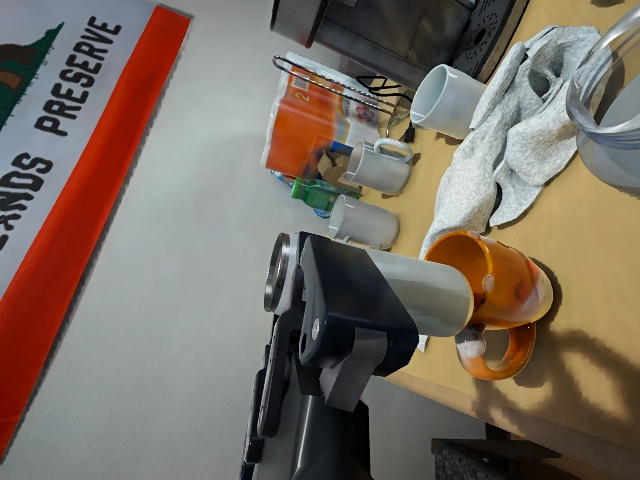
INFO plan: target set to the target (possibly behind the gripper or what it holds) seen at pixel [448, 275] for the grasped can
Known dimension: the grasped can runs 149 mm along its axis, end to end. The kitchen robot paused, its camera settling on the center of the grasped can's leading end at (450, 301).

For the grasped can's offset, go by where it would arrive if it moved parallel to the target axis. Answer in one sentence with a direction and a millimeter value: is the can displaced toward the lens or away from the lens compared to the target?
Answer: It is displaced 19 mm toward the lens.

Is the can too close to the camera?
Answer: Yes.

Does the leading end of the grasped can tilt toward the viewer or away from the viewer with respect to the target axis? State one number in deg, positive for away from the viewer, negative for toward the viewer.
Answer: +2

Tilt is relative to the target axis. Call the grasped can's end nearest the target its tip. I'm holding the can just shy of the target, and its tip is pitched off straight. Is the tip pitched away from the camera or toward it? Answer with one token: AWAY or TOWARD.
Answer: AWAY

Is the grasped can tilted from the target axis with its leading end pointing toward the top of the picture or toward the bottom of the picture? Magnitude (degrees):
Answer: 1° up
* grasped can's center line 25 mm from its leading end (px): (425, 297)
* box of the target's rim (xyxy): [420, 234, 487, 320]
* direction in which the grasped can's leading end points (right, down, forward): [0.94, 0.20, 0.28]
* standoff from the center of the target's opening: 11 mm
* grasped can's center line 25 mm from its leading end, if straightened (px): (425, 296)
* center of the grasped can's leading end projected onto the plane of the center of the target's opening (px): (461, 303)
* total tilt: 2°
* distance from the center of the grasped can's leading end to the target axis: 29 mm
